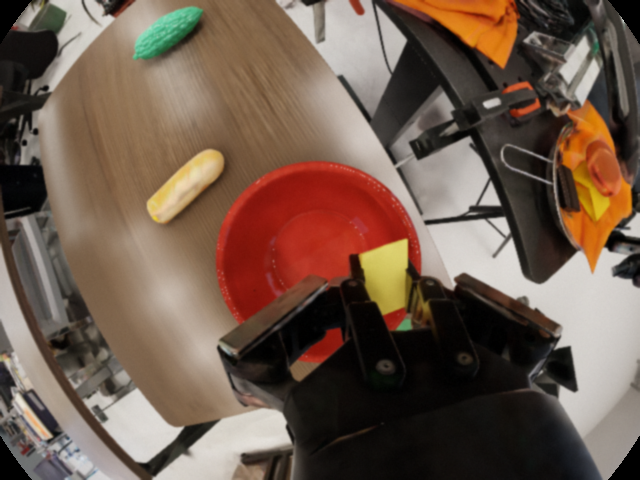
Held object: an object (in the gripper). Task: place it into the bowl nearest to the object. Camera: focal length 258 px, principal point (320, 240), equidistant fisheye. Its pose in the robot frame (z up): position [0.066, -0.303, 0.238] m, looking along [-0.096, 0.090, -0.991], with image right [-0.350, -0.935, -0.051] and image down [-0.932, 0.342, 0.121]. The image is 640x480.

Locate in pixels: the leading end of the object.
(373, 276)
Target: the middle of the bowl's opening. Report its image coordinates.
(314, 271)
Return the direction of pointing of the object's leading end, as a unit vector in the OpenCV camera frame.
[0.05, 0.07, 1.00]
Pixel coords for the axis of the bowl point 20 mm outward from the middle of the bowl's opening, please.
(312, 278)
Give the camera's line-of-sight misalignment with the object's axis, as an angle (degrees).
10
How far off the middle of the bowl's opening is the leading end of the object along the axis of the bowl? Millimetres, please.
Hard to tell when looking along the axis: roughly 5 to 24 mm. A look from the side would settle it.
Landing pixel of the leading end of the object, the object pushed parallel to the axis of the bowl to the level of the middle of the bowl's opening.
(371, 274)
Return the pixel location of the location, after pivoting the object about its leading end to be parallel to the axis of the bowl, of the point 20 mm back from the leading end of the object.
(378, 285)
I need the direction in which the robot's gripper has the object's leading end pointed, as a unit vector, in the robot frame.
[-0.18, 0.07, -0.98]
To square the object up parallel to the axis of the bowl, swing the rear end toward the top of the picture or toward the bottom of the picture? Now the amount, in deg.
11° down
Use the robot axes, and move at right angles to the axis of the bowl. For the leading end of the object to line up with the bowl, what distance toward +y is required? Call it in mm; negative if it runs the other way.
38.6
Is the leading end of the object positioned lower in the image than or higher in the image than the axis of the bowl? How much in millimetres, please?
1.8 mm lower
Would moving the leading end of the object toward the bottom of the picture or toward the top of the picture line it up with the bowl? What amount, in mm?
1.8 mm up
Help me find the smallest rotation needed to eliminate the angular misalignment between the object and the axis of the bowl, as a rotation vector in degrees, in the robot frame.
[-4, -10, 0]
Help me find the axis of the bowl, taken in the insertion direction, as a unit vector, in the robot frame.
[0.00, 0.00, -1.00]
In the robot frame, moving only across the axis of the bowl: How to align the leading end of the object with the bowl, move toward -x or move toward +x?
+x
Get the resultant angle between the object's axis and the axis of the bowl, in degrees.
11
